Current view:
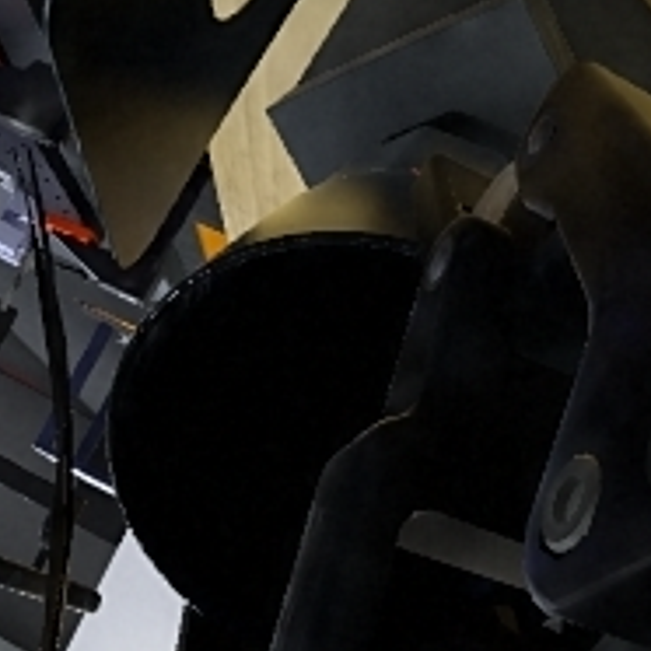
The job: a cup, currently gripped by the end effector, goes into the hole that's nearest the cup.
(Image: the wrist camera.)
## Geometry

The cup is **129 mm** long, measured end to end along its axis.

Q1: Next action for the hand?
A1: Swing the cup's rear end 10° to the left and 9° toward the bottom of the picture, pivoting on its leading end. Move the cup 4 mm to the right and 1 mm toward the bottom of the picture. Then guide it straight in.
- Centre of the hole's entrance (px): (462, 210)
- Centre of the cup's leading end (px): (431, 228)
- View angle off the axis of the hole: 28°
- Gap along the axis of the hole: 16 mm
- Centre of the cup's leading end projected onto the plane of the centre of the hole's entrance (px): (447, 204)
